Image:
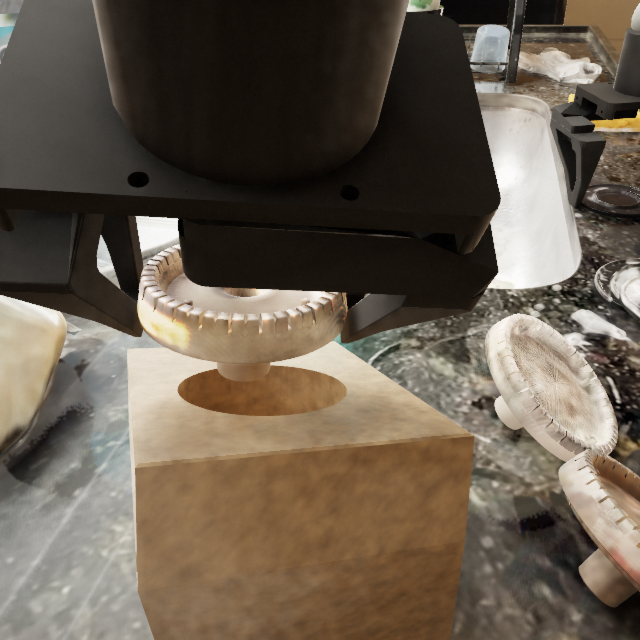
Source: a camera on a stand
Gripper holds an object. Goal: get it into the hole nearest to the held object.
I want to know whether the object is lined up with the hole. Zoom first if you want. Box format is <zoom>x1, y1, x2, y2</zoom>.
<zoom>30, 140, 420, 530</zoom>
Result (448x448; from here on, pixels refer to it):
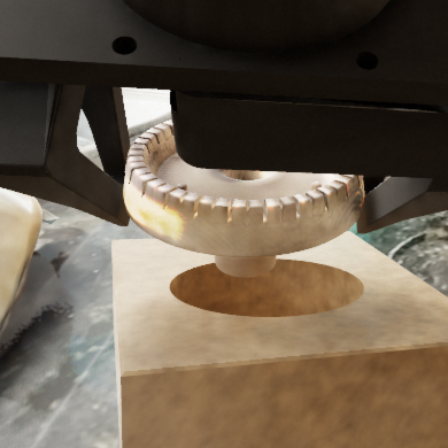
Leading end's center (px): (245, 261)
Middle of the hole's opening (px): (268, 283)
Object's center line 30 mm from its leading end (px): (246, 175)
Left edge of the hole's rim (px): (170, 283)
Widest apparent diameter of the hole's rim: 195 px
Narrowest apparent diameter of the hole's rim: 59 px
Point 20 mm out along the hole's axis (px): (269, 222)
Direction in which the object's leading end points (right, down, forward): [-0.07, 0.88, 0.48]
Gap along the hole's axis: 7.2 mm
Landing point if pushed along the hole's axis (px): (245, 283)
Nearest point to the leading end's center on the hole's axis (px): (268, 261)
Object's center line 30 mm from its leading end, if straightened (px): (246, 166)
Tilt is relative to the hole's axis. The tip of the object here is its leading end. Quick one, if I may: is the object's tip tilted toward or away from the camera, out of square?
Away
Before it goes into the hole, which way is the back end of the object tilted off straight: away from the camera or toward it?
The back end is tilted 18° toward the camera.
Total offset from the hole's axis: 7.2 mm
